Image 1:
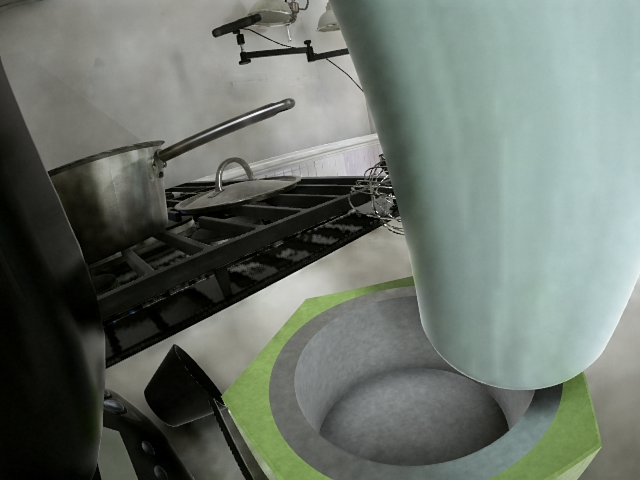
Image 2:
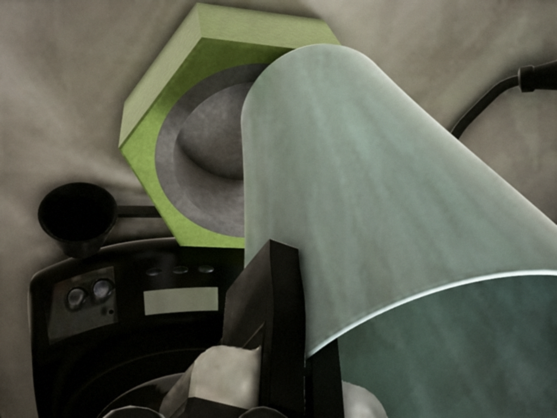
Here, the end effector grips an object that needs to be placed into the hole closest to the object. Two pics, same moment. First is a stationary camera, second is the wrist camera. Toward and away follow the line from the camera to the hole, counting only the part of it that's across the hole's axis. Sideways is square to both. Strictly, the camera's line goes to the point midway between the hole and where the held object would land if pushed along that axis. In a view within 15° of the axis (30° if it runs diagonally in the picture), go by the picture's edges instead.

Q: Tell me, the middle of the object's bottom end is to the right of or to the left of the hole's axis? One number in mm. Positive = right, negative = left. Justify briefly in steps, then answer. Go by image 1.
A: Leading end at [515, 316], hole at [415, 358]
Gap along the axis ≈ 5.3 mm
Pushed straight in, it lands at [513, 331]
Its miss has a component of 94.7 px right
Scale that way ≈ 3.37 px/mm
Offset = 94.7 / 3.37 = 28.1 mm
Final answer: 28.1
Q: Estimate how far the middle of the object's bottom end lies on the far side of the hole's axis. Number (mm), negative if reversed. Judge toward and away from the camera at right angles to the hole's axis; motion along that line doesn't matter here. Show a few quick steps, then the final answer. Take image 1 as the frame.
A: Image 1: leading end at [515, 316], hole at [415, 358]
Image 2: leading end at [314, 111], hole at [257, 159]
Let g be the gap along the axis, d the offset away from image 1's camera, and s the offset to the right in image 1
s ≈ 28.1 mm
In image 1 it looks 9.8 mm out along the axis: 0.74 g + 0.66 d - 0.14 s = 9.8
In image 2 it looks -12.7 mm out along the axis: 0.53 g - 0.84 d - 0.1 s = -12.7
Solving: g = 5.2 mm, d = 15.0 mm
Final answer: 15.0
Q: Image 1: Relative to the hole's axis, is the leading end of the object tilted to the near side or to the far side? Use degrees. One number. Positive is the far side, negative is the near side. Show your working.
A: If it were straight, the object would be seen about 56° from end-on
It's seen about 51° from end-on
Its tail end leans 56 - 51 = 5° to the near side, so its leading end points to the far side
Final answer: 5
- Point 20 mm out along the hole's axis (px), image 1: [414, 297]
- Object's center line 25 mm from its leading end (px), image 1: [525, 239]
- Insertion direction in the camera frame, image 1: [0.17, 0.93, 0.33]
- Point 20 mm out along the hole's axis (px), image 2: [263, 186]
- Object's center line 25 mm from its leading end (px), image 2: [330, 147]
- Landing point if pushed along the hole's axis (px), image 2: [311, 105]
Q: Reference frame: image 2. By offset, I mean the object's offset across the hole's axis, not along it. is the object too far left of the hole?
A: no
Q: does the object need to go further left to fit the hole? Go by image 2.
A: yes
